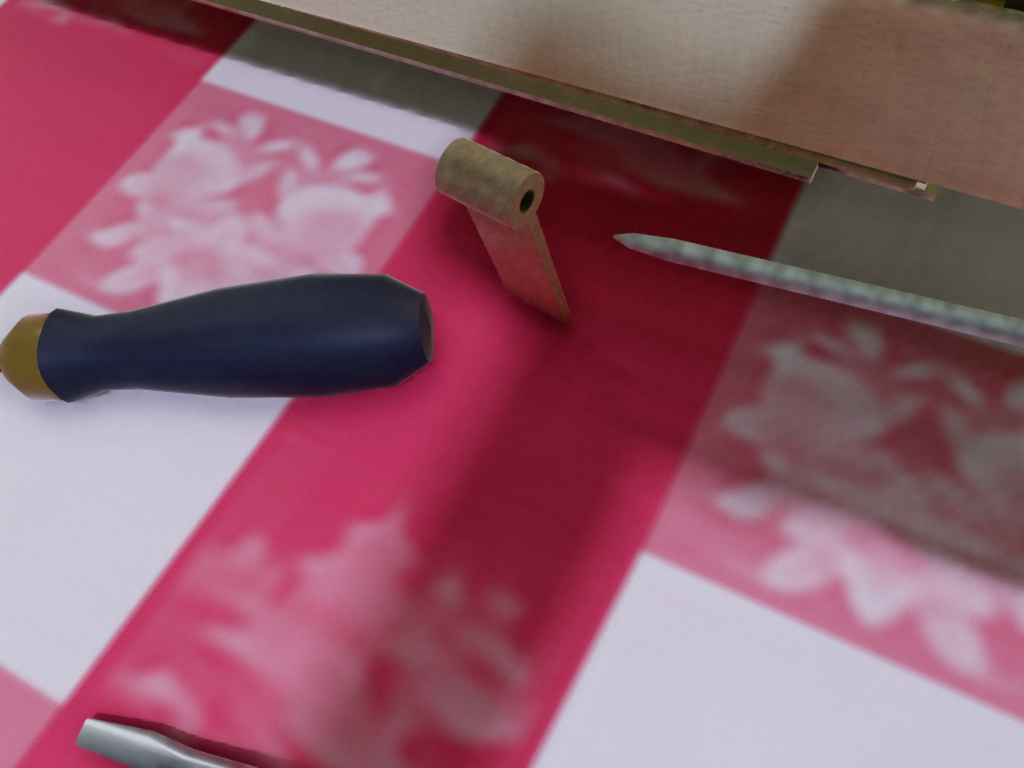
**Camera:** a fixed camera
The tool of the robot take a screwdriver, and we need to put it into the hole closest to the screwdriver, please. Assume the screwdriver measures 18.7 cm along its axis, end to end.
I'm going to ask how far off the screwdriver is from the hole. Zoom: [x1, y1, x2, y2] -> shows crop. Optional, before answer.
[490, 120, 790, 420]
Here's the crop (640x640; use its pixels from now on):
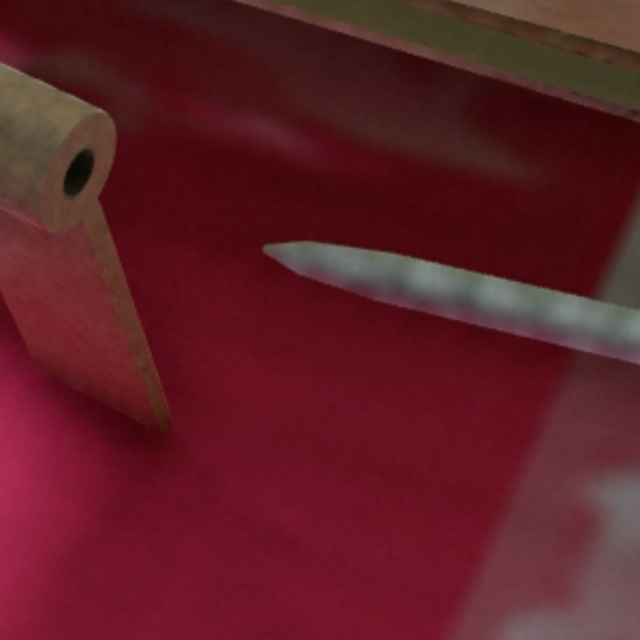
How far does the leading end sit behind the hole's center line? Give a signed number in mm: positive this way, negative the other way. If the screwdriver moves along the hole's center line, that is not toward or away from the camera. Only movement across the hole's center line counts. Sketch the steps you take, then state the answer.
Leading end at (264, 248), hole at (78, 173)
Gap along the axis ≈ 21.5 mm
Pushed straight in, it lands at (79, 159)
Its miss has a component of 5.4 px toward the viewer
Scale that way ≈ 4.59 px/mm
Offset = 5.4 / 4.59 = 1.2 mm
So: -1.2
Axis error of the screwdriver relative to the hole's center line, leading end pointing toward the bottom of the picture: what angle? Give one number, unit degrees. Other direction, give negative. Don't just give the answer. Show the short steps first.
Leading end at (264, 248)
30 mm back along its center line: (577, 322)
If it were straight, that would be at (550, 386)
The difference has a component of 69.1 px toward the top of the picture
At about 11.59 px/mm, that's 69.1 / 11.59 = 6.0 mm
Its tail end leans asin(6.0 / 30) = 12° that way, so its leading end points toward the bottom of the picture
So: 12
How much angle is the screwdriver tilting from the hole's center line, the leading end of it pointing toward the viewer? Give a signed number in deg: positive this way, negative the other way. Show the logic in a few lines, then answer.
If it were straight, the screwdriver would be seen about 69° from end-on
It's seen about 70° from end-on
Its tail end leans 70 - 69 = 1° away from the viewer, so its leading end points toward the viewer
So: 1
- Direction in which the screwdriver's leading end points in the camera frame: [-0.88, -0.28, 0.39]
